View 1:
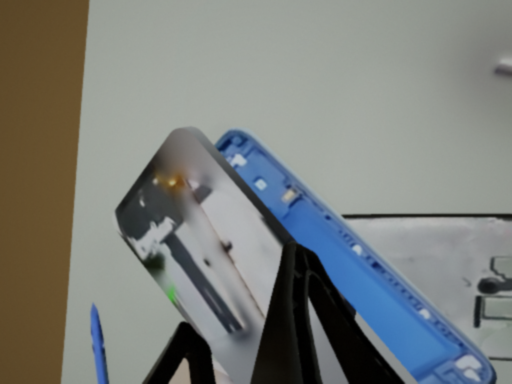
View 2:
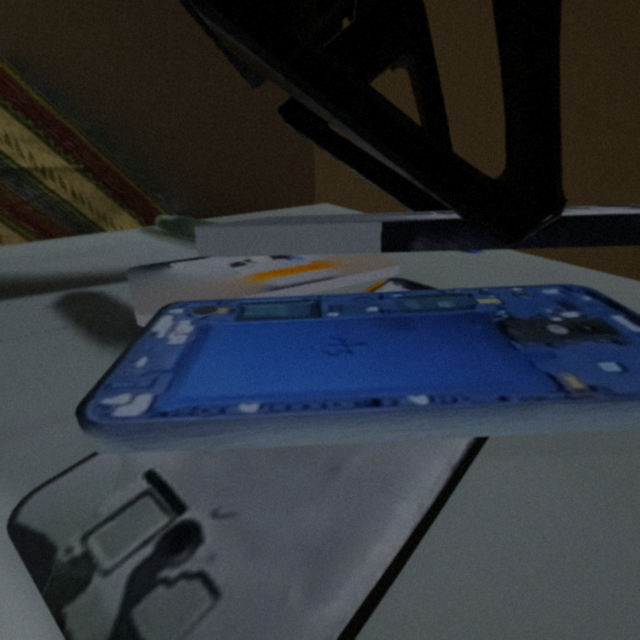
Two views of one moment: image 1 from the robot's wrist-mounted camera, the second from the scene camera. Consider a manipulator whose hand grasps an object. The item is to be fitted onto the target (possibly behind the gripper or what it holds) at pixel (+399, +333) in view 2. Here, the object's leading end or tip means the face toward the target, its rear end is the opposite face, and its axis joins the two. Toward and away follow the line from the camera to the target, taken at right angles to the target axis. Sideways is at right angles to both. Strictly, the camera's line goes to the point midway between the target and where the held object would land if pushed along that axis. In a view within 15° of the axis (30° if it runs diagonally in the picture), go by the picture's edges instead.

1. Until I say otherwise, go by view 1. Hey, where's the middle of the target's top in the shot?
(304, 288)

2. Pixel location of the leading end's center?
(249, 296)

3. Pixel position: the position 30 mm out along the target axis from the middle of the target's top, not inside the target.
(291, 318)

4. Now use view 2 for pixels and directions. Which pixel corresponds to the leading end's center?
(460, 235)

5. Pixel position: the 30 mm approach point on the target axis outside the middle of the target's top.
(406, 243)

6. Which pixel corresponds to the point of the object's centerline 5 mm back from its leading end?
(461, 219)

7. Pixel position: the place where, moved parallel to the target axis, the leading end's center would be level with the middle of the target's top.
(448, 320)

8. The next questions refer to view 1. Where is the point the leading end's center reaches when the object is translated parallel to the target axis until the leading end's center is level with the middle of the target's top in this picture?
(268, 270)

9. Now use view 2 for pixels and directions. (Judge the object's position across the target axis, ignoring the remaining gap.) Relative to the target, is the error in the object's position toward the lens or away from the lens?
Away from the lens

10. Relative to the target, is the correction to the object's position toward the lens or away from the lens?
Toward the lens

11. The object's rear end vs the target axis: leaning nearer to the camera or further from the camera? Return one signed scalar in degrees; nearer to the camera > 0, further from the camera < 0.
-8

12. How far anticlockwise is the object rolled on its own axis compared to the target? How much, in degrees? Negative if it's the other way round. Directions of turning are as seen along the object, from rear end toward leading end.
-6

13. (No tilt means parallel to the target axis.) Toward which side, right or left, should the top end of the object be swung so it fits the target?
right

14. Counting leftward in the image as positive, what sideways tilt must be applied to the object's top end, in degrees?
-4°

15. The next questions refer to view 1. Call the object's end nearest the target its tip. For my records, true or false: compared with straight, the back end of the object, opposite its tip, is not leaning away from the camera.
False

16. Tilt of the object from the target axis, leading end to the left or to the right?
Right

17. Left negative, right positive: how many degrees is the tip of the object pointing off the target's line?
2°

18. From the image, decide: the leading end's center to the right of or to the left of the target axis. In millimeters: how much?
Left, 20.4 mm

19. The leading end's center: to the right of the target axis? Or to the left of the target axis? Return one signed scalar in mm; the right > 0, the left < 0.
-20.4
